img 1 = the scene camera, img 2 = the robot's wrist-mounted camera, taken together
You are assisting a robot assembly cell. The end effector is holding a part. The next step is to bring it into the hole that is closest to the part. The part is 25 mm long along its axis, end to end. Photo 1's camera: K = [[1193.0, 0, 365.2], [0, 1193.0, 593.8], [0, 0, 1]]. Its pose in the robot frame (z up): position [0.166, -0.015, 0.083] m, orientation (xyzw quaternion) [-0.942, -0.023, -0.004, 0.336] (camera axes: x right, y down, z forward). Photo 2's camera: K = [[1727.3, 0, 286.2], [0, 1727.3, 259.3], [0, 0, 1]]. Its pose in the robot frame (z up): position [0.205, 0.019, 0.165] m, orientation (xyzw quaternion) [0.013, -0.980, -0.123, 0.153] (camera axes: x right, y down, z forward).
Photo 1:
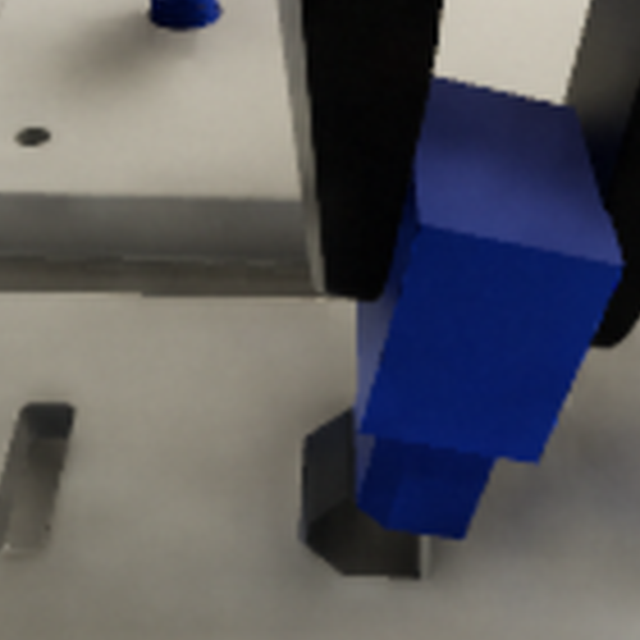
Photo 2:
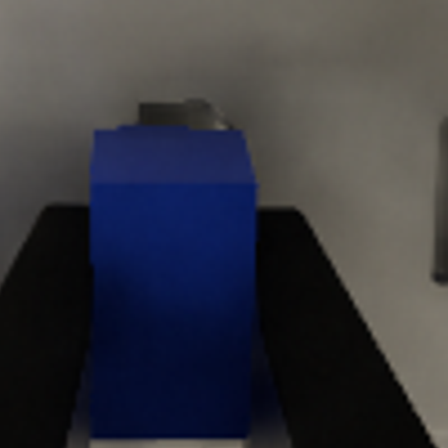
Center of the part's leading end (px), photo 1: [405, 459]
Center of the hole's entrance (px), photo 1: [366, 486]
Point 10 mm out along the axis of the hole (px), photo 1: [370, 391]
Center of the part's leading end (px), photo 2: [164, 214]
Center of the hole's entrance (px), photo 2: [189, 202]
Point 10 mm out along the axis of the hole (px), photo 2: [217, 227]
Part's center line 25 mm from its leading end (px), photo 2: [172, 313]
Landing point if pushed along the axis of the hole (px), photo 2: [157, 208]
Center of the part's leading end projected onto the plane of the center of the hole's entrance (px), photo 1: [404, 483]
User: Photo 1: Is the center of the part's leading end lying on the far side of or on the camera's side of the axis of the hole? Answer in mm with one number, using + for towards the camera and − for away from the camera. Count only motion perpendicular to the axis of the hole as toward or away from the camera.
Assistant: -0.6
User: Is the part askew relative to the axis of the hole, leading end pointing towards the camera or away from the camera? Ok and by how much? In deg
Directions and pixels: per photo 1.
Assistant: Towards, 5 degrees
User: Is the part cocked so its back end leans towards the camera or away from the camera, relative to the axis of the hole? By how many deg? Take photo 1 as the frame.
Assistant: Away, 5 degrees
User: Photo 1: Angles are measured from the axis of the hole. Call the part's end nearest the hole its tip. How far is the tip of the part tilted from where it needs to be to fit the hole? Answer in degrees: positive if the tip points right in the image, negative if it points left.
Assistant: -12°
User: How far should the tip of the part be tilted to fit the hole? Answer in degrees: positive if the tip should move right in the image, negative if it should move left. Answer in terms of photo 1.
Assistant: +12°
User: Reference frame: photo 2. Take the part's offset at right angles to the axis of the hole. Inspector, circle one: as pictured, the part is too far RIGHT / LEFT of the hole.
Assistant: Left
